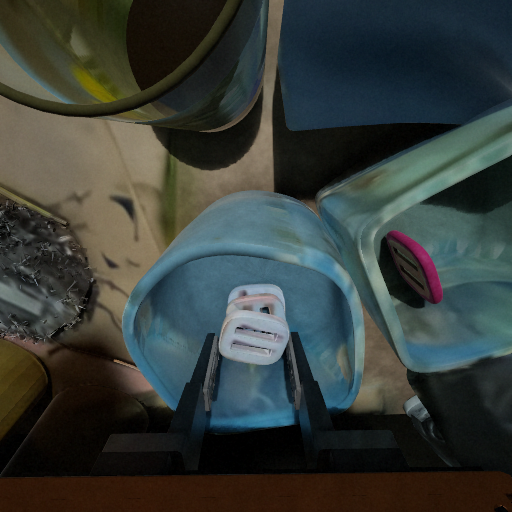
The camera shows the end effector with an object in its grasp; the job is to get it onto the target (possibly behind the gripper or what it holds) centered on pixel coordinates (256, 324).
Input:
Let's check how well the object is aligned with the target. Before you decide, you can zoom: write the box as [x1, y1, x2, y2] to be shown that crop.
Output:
[170, 270, 310, 410]
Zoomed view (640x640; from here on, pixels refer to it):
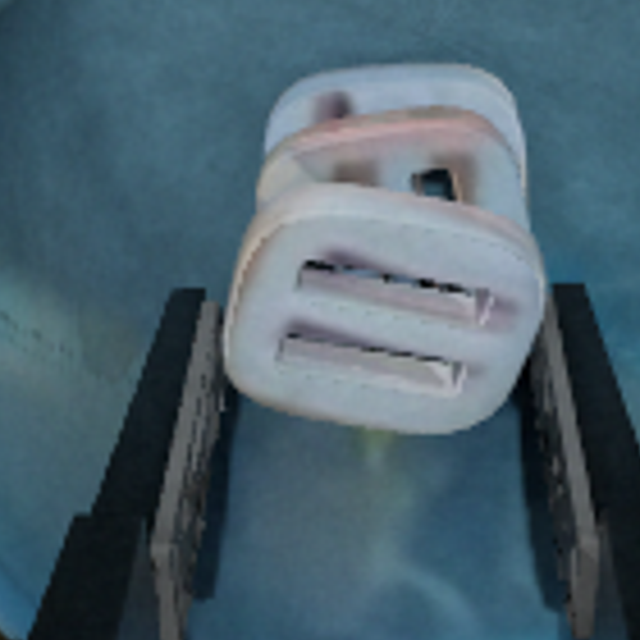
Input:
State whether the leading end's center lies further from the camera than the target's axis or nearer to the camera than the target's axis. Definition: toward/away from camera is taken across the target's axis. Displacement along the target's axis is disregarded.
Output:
nearer
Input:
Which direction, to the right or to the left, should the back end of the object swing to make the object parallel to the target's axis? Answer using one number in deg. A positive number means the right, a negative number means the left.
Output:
0
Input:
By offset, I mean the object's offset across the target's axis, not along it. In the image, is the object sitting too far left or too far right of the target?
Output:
Left
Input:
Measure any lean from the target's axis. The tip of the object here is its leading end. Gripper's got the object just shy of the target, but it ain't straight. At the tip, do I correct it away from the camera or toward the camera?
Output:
Away
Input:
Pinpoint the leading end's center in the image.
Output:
[381, 297]
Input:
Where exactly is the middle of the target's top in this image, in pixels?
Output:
[395, 251]
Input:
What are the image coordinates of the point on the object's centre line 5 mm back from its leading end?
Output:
[381, 326]
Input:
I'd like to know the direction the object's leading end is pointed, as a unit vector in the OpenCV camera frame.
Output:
[0.00, -0.49, 0.87]
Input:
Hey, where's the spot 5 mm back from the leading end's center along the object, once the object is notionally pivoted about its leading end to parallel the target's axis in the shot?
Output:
[380, 323]
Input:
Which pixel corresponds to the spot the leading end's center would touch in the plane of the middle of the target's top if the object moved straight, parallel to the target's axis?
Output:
[383, 235]
